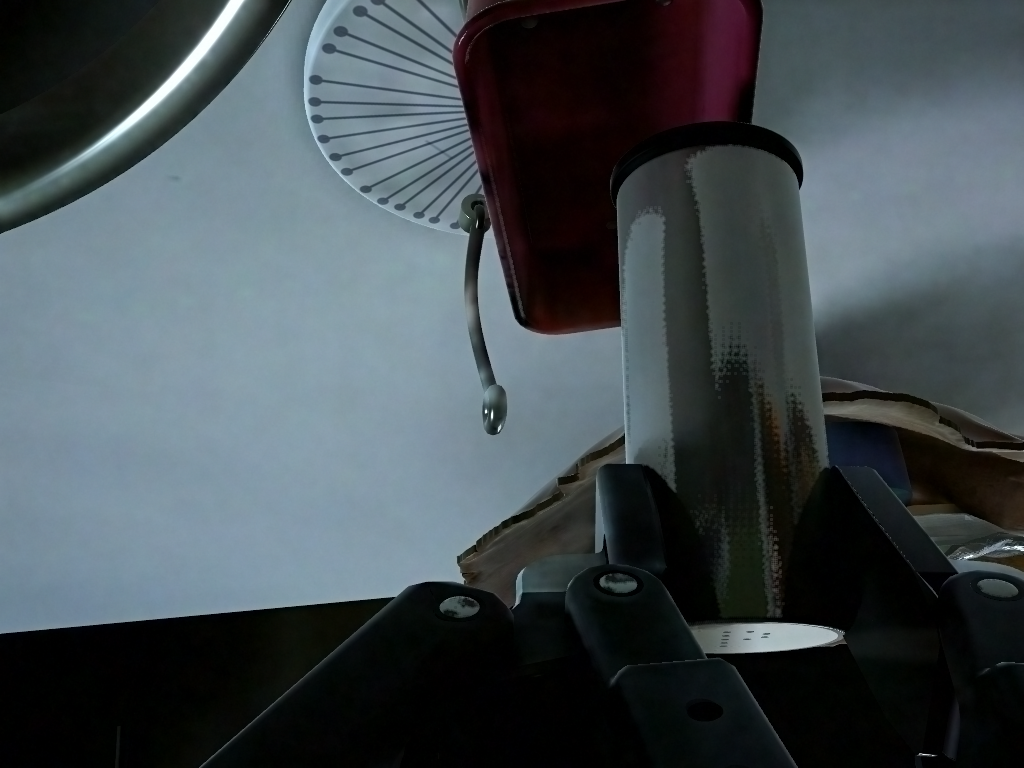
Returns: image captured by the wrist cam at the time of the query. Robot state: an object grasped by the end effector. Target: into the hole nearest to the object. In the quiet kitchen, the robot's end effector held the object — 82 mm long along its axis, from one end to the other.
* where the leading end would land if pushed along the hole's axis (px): (698, 146)
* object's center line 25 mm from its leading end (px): (713, 300)

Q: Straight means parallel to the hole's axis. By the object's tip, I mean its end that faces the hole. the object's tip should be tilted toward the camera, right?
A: no

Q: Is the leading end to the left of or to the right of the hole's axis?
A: right

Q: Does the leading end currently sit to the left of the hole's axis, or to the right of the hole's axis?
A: right
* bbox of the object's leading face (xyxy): [610, 119, 802, 224]
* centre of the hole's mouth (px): (617, 195)
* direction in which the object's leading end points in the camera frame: [0.01, -0.93, 0.37]

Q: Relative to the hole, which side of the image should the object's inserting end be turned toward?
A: Left

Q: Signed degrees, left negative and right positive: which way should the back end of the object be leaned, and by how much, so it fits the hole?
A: +6°
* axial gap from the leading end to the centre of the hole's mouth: 6.9 mm

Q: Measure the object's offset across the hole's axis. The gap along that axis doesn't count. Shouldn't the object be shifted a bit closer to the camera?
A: No

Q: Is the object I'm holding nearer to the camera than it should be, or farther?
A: It's nearer than it should be.
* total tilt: 7 deg
